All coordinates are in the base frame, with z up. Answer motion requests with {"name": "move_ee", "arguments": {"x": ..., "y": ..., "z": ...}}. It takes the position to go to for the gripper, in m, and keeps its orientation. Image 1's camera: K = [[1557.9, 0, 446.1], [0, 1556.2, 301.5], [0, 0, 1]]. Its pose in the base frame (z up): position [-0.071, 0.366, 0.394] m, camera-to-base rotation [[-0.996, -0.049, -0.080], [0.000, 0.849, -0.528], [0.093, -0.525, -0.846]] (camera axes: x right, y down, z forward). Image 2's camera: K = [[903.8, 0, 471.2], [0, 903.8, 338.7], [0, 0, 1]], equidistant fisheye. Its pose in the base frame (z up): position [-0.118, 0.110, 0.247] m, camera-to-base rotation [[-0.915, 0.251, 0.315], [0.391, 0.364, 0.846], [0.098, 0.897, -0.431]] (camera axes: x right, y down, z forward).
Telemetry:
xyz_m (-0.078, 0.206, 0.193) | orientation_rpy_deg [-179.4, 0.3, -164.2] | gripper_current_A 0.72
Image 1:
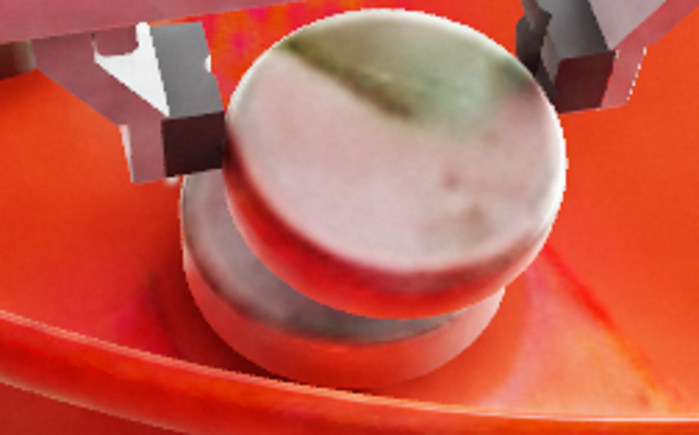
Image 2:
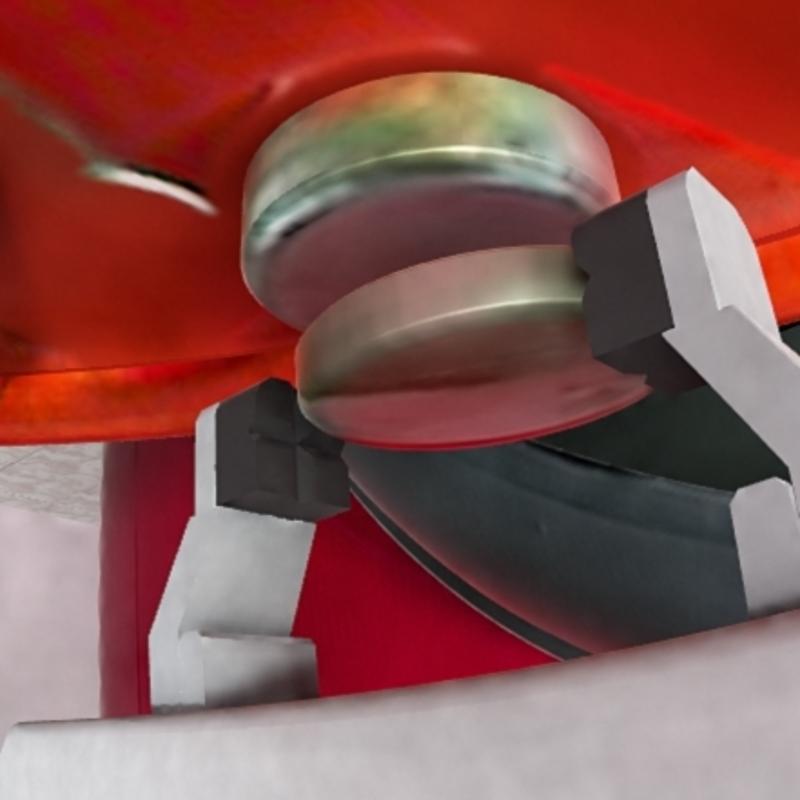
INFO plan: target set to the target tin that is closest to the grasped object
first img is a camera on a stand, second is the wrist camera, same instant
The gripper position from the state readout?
(-0.078, 0.206, 0.193)

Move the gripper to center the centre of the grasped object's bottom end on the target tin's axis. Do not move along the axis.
{"name": "move_ee", "arguments": {"x": -0.072, "y": 0.204, "z": 0.193}}
